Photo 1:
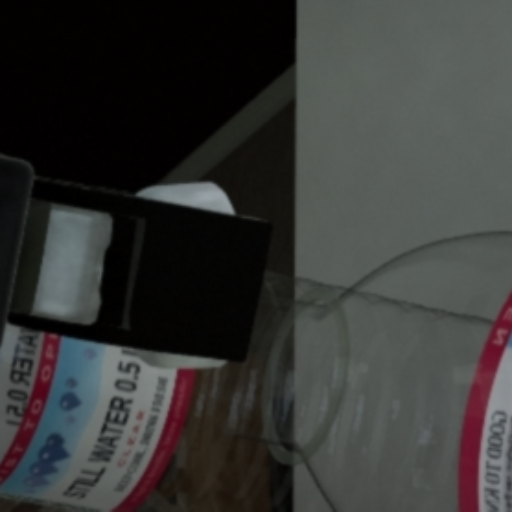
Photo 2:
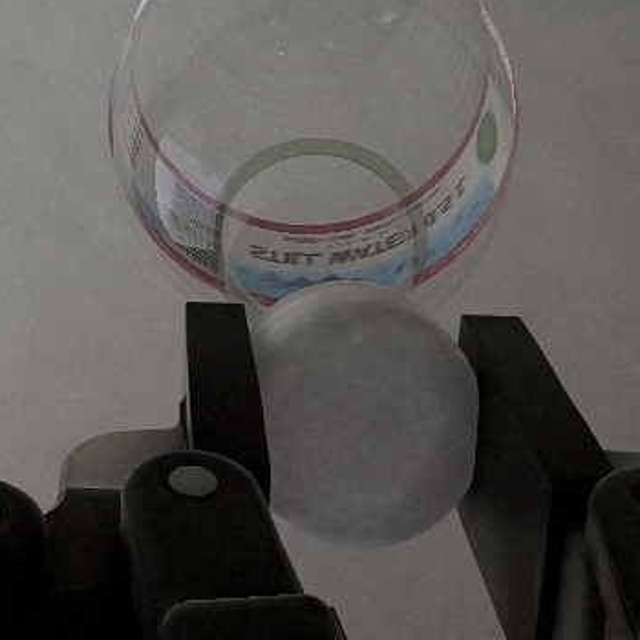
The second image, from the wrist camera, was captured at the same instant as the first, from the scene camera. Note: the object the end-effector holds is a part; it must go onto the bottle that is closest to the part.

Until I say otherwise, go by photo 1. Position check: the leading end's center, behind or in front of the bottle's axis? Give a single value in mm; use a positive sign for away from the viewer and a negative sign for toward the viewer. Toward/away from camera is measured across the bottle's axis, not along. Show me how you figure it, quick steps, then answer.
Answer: Photo 1: leading end at (216, 274), bottle at (242, 363)
Photo 2: leading end at (346, 400), bottle at (318, 278)
Let g be the gap along the axis, d the offset away from photo 1's camera, and s the offset downward in photo 1
s ≈ -12.6 mm
In photo 1 it looks 6.8 mm out along the axis: 0.91 g + 0.42 d + 0.01 s = 6.8
In photo 2 it looks 2.5 mm across the axis (right is positive): 1.0 d + 0.09 s = 2.5
Solving: g = 5.9 mm, d = 3.6 mm
=> +3.6
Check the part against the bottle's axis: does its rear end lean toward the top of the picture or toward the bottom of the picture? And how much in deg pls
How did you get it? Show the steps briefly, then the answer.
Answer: Leading end at (216, 274)
10 mm back along its center line: (153, 277)
If it were straight, that would be at (157, 261)
The difference has a component of 16.3 px toward the bottom of the picture
At about 6.57 px/mm, that's 16.3 / 6.57 = 2.5 mm
Its rear end leans asin(2.5 / 10) = 14° that way, so its leading end points toward the top of the picture
=> 14° down
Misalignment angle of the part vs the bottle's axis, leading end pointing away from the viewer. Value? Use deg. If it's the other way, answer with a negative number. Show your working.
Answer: If it were straight, the part would be seen about 66° from end-on
It's seen about 72° from end-on
Its rear end leans 72 - 66 = 6° away from the viewer, so its leading end points toward the viewer
=> -6
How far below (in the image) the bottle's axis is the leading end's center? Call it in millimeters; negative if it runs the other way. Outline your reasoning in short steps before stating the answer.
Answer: Leading end at (216, 274), bottle at (242, 363)
Gap along the axis ≈ 5.9 mm
Pushed straight on, it lands at (250, 281)
Its miss has a component of 81.8 px toward the top of the picture
Scale that way ≈ 6.51 px/mm
Offset = 81.8 / 6.51 = 12.6 mm
=> -12.6
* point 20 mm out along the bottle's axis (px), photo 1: (124, 339)
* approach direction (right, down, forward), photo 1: [0.87, 0.21, 0.45]
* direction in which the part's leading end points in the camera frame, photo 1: [0.93, -0.04, 0.38]
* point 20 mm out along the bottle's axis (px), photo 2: (322, 359)
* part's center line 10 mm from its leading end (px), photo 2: (358, 425)
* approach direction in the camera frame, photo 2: [0.11, -0.27, 0.96]
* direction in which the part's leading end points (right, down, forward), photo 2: [0.02, -0.02, 1.00]
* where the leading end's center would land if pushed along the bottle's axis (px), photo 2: (344, 375)
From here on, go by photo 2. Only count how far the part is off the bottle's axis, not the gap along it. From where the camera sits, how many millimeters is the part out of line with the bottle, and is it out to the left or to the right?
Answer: 2.2 mm, to the right
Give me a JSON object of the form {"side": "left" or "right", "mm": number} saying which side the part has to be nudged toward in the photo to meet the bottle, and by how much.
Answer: {"side": "left", "mm": 2.2}
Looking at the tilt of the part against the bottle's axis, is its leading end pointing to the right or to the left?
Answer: left
